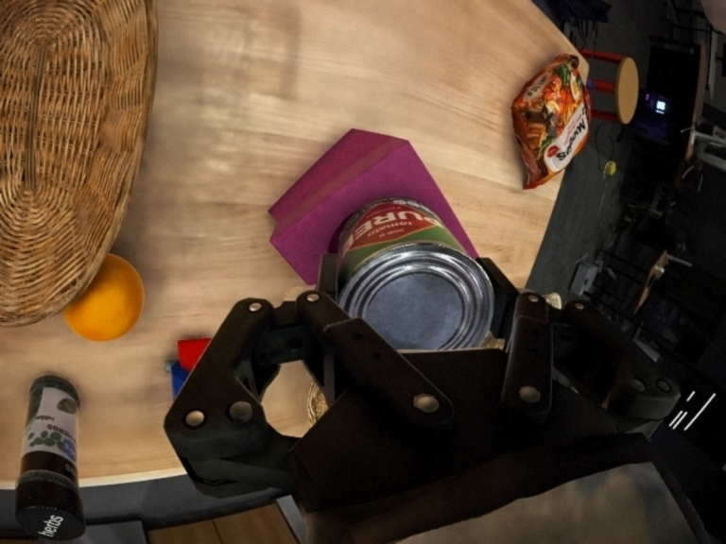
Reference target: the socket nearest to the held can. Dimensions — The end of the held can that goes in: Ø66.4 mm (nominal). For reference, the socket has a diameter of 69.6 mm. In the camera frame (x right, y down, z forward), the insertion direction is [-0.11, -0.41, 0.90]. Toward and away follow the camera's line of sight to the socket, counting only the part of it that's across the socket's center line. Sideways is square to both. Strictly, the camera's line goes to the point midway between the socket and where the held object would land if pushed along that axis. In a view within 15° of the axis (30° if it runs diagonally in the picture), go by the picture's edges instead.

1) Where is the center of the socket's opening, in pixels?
(385, 258)

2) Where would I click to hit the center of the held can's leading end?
(393, 251)

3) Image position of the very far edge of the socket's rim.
(406, 302)

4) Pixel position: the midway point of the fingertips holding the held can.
(404, 267)

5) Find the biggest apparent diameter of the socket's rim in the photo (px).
115 px

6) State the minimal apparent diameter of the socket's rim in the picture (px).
105 px

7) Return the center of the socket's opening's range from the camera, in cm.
21.3 cm

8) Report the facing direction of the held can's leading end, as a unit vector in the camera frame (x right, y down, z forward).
[-0.05, -0.42, 0.91]

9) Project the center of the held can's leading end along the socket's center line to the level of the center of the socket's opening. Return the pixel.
(392, 249)

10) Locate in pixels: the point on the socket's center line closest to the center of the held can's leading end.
(386, 260)

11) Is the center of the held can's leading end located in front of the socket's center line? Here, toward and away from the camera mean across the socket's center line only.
Yes

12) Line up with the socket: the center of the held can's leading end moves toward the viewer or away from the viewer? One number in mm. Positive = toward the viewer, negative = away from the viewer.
-3.2

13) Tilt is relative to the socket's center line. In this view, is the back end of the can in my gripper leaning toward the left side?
Yes

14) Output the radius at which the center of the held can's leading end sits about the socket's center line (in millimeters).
7.2 mm

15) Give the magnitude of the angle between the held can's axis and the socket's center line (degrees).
3°
